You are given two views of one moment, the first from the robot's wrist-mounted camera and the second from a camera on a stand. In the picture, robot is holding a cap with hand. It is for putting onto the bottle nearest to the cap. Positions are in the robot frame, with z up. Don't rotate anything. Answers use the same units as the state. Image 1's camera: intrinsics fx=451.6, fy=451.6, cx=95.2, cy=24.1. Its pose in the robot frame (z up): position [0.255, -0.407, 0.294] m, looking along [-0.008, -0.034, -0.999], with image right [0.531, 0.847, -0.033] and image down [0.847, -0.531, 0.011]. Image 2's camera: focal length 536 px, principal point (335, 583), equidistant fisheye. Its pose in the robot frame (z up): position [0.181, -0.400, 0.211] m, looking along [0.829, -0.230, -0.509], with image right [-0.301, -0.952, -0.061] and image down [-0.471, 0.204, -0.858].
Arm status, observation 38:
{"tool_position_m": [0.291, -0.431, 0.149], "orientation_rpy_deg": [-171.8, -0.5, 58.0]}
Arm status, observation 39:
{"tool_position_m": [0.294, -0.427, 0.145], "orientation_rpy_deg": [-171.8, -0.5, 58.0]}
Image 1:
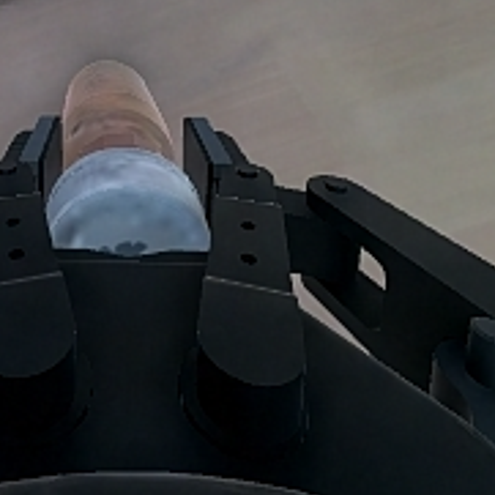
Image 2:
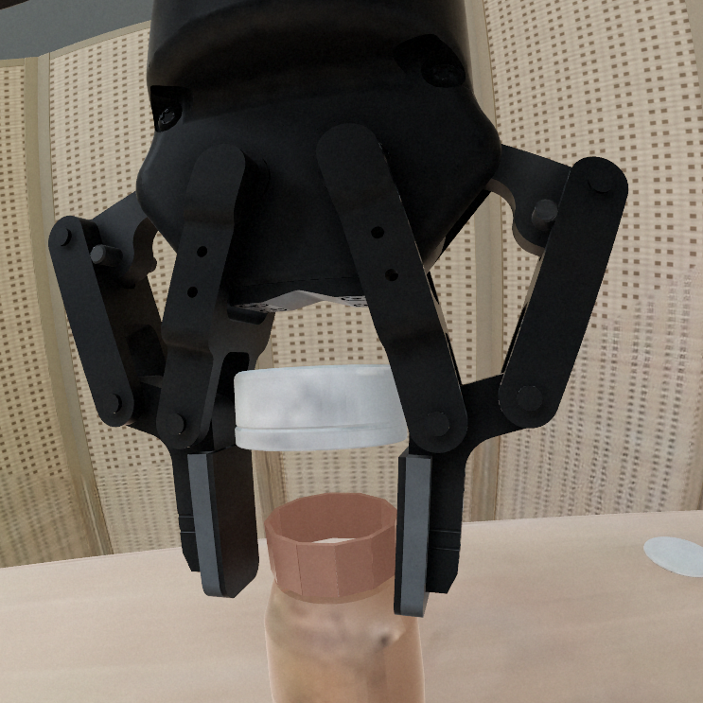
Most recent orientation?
[-171.8, -0.5, 58.0]
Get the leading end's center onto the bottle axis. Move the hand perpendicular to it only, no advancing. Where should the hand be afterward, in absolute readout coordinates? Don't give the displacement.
[0.297, -0.429, 0.145]
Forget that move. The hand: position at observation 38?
[0.291, -0.431, 0.149]
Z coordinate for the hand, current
0.145
